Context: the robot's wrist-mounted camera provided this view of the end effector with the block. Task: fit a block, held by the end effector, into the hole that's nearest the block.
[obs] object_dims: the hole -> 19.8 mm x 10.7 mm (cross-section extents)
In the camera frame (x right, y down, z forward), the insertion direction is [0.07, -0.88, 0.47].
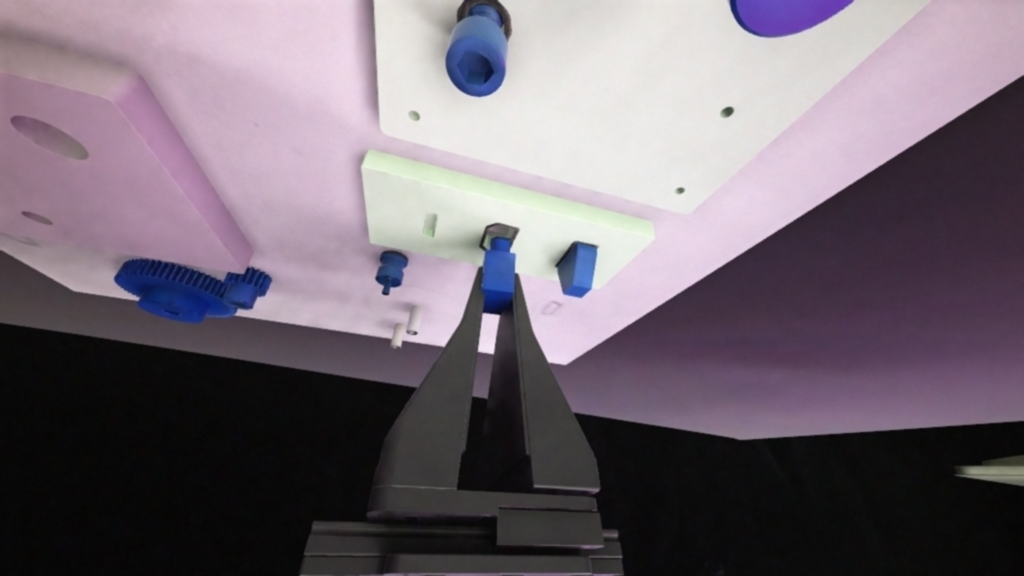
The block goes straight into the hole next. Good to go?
No. Roll the block 5.5° clockwise, as seen from its back end. Then guide it straight in.
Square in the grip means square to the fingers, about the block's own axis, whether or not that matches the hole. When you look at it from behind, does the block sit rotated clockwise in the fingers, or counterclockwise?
counterclockwise
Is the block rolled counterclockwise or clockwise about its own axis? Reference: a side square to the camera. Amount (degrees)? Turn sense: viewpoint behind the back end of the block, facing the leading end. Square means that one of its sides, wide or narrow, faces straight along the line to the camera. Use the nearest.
6.1° clockwise
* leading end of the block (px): (498, 248)
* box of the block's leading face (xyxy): [487, 236, 510, 260]
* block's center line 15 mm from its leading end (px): (495, 278)
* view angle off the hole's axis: 54.5°
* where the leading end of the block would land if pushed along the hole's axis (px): (499, 240)
